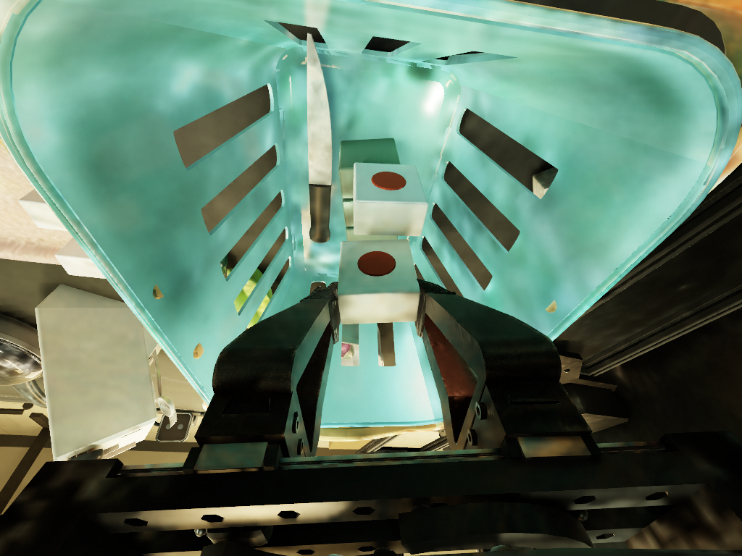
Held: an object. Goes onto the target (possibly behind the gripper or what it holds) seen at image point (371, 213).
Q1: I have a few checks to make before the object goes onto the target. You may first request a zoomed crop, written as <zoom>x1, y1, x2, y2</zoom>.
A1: <zoom>240, 140, 430, 330</zoom>
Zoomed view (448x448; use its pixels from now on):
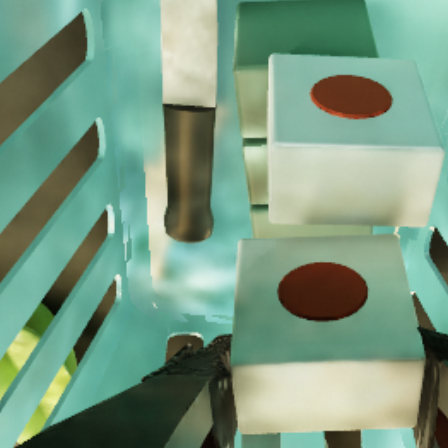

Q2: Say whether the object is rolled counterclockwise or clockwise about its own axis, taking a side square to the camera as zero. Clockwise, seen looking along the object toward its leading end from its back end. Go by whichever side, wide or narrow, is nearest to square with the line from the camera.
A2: Clockwise

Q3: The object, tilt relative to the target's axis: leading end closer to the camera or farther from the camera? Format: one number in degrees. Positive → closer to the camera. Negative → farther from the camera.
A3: -4

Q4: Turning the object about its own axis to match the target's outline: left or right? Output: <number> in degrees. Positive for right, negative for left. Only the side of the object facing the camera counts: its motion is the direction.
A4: -1

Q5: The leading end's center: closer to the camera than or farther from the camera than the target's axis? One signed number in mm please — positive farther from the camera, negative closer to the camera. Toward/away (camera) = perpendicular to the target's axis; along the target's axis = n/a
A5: -2.1
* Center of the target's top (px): [311, 174]
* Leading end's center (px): [318, 270]
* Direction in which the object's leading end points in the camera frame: [-0.04, -0.68, 0.73]
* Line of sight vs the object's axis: 38°
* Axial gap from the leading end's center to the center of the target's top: 40.8 mm
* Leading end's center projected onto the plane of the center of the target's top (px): [309, 167]
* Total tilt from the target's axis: 4°
